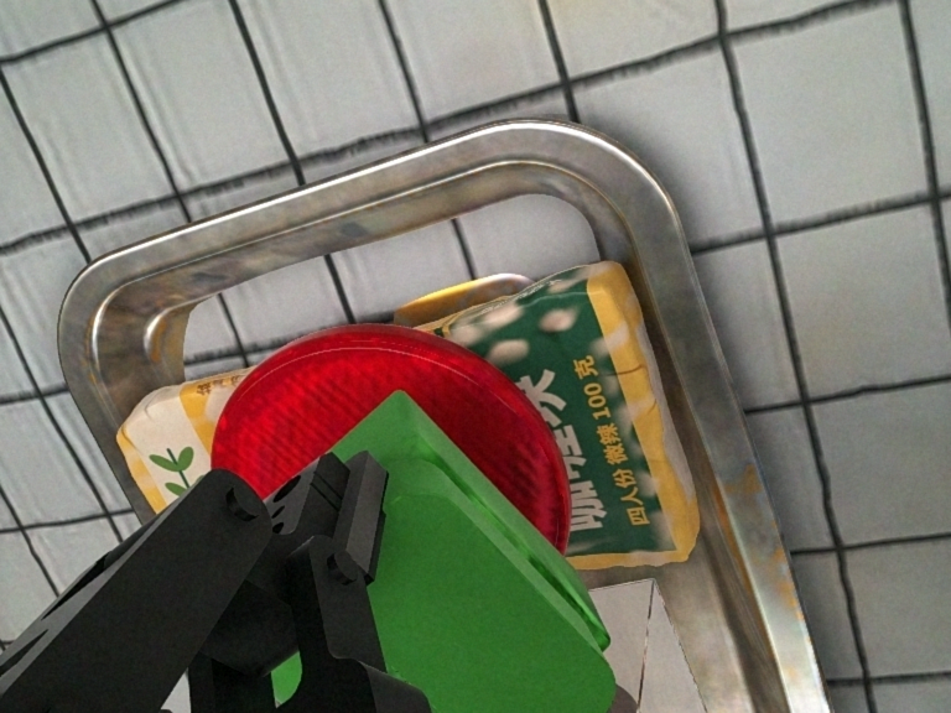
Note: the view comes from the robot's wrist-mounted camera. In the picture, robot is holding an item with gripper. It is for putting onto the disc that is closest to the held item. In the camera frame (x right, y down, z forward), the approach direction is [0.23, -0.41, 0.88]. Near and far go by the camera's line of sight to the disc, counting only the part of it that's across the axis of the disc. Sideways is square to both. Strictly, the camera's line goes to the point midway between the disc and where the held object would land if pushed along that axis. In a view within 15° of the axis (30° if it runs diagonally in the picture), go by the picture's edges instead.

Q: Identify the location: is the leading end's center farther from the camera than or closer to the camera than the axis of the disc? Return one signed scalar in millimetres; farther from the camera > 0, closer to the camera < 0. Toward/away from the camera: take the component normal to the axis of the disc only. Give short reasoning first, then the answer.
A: Leading end at (391, 571), disc at (376, 508)
Gap along the axis ≈ 27.6 mm
Pushed straight on, it lands at (424, 506)
Its miss has a component of 24.6 px closer to the camera
Scale that way ≈ 3.08 px/mm
Offset = 24.6 / 3.08 = 8.0 mm
So: -8.0

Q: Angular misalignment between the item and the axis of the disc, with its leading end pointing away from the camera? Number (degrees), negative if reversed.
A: 22

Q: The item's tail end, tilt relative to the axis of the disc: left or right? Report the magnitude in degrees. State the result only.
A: Right, 15 degrees
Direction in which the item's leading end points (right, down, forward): [-0.17, -0.21, 0.96]
